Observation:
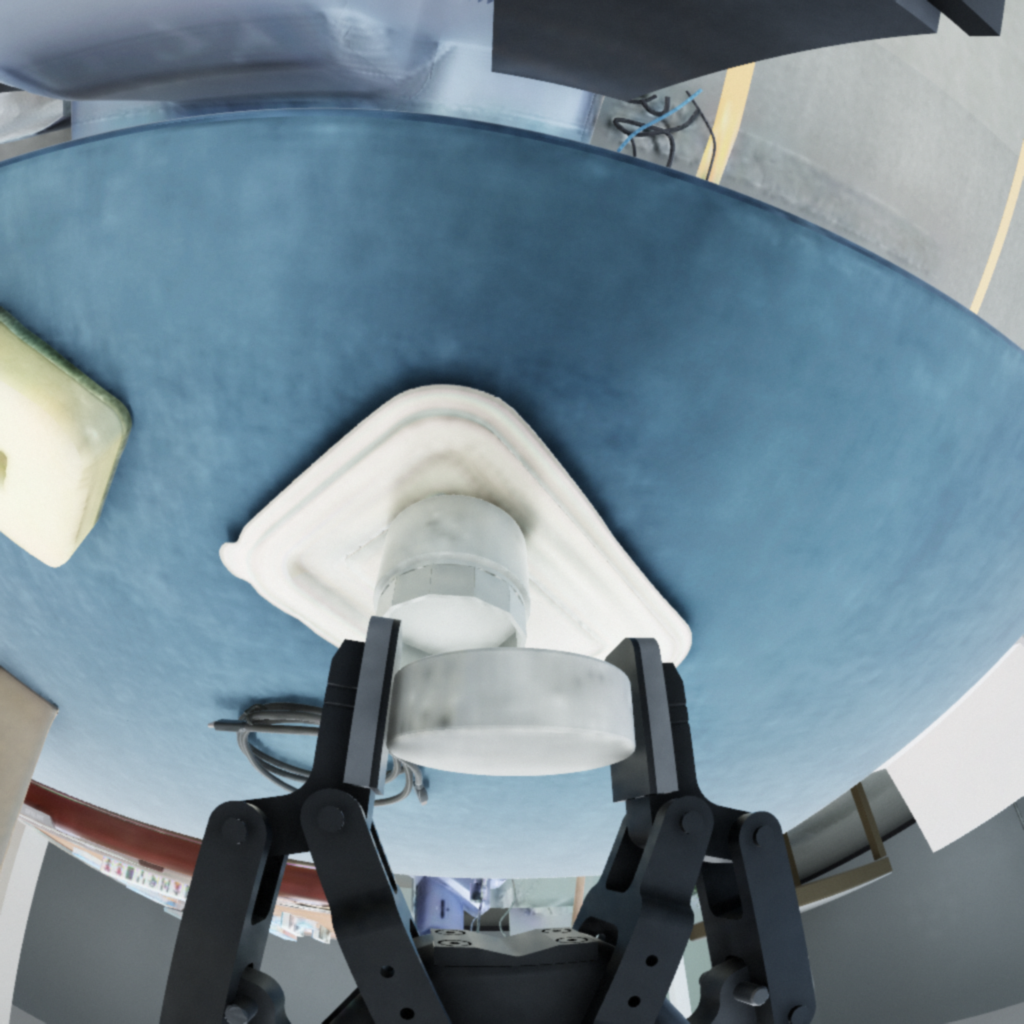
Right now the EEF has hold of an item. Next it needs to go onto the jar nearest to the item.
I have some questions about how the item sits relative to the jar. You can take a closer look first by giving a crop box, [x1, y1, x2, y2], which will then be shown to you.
[300, 280, 900, 880]
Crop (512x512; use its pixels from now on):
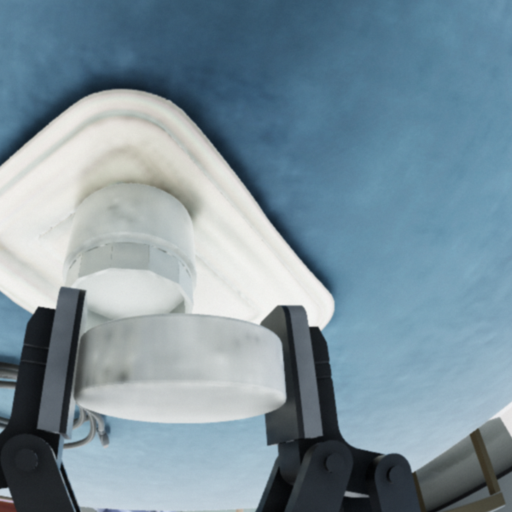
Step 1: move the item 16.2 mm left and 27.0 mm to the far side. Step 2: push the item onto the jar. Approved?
No. Tilt the item's rear end 2° right and 14° to the near side, pivoting on its leading end. Then make that move, and push it straight on.
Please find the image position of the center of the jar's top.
(127, 312)
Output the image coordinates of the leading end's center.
(180, 350)
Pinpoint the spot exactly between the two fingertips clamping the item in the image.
(180, 319)
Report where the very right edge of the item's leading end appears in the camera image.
(278, 350)
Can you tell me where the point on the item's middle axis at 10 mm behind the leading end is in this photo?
(180, 386)
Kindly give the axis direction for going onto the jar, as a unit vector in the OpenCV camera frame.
[-0.04, -0.62, 0.78]
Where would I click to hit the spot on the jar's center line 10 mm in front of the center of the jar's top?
(126, 335)
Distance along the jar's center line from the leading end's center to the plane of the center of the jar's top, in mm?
33.0 mm
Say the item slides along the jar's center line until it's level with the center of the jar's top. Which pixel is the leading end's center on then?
(176, 261)
